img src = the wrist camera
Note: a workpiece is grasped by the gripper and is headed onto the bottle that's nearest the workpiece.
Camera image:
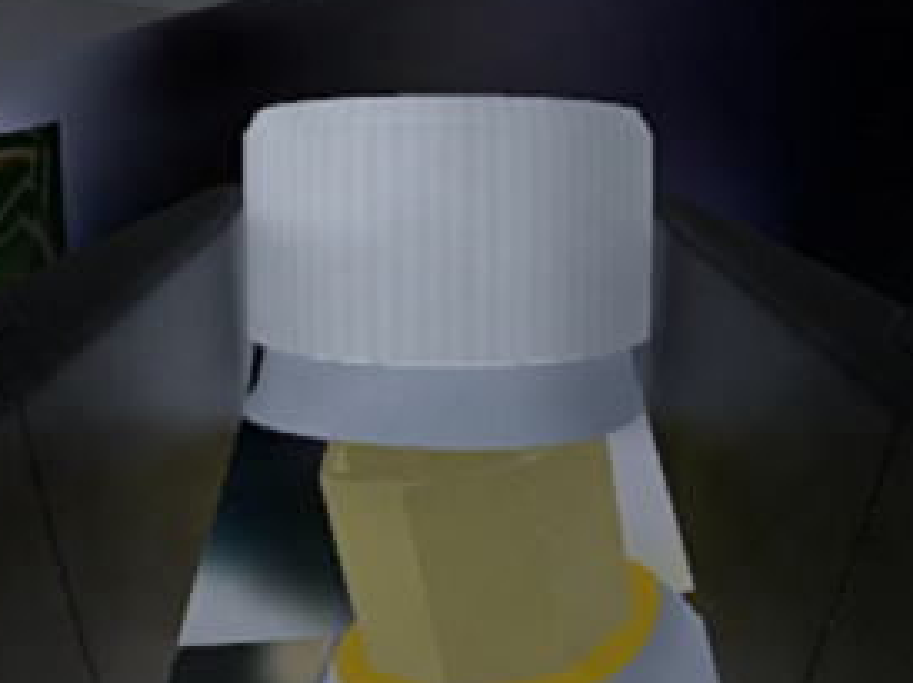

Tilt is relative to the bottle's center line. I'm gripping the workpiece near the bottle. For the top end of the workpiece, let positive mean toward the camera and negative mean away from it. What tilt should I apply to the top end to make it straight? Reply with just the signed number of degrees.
4

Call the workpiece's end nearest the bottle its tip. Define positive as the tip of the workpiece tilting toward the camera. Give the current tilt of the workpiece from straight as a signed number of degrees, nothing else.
4

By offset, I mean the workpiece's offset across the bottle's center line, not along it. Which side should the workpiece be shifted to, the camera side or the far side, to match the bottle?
The far side, 12 mm.

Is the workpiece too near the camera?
Yes

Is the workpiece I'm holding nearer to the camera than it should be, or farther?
It's nearer than it should be.

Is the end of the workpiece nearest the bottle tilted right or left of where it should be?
left

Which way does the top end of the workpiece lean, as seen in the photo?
Right

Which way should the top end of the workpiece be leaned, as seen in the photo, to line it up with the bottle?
Left
